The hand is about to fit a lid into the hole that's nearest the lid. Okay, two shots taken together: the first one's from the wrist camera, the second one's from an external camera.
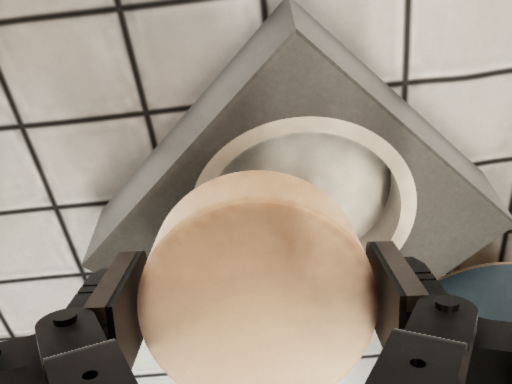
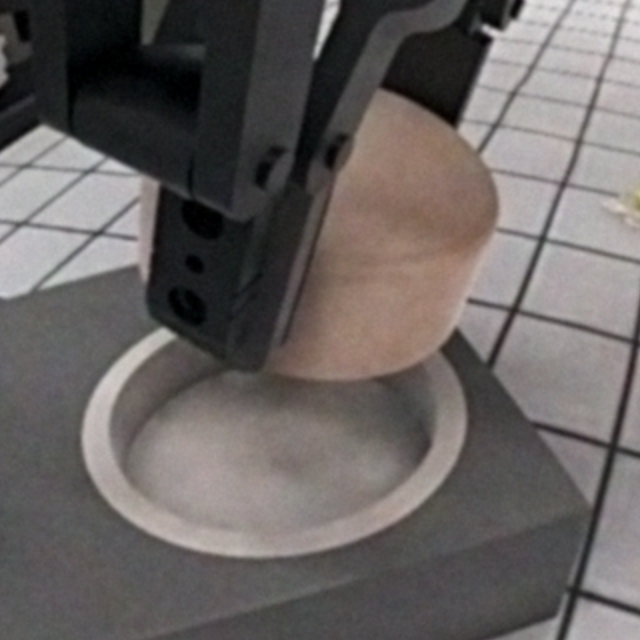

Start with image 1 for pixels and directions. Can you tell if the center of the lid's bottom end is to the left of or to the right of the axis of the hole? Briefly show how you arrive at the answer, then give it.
Leading end at (256,269), hole at (303,217)
Gap along the axis ≈ 24.6 mm
Pushed straight in, it lands at (255,219)
Its miss has a component of 47.4 px to the left
Scale that way ≈ 2.92 px/mm
Offset = 47.4 / 2.92 = 16.2 mm
=> left

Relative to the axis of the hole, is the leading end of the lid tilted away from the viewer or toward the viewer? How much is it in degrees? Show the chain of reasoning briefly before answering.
If it were straight, the lid would be seen about 43° from end-on
It's seen about 27° from end-on
Its back end leans 43 - 27 = 16° toward the viewer, so its leading end points away from the viewer
=> 16 degrees away

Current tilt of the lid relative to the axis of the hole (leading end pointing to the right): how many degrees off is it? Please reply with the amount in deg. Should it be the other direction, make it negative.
-1
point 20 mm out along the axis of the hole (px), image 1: (308,257)
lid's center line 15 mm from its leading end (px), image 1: (257,294)
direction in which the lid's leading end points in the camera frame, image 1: [-0.01, -0.33, 0.94]
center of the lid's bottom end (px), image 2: (303,259)
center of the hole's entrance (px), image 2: (271,404)
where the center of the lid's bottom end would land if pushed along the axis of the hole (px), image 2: (310,358)

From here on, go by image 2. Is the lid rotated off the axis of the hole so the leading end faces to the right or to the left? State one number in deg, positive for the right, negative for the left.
-13

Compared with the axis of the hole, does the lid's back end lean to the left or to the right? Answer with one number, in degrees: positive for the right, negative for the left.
13

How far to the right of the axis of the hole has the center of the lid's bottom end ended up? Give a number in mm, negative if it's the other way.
8.8
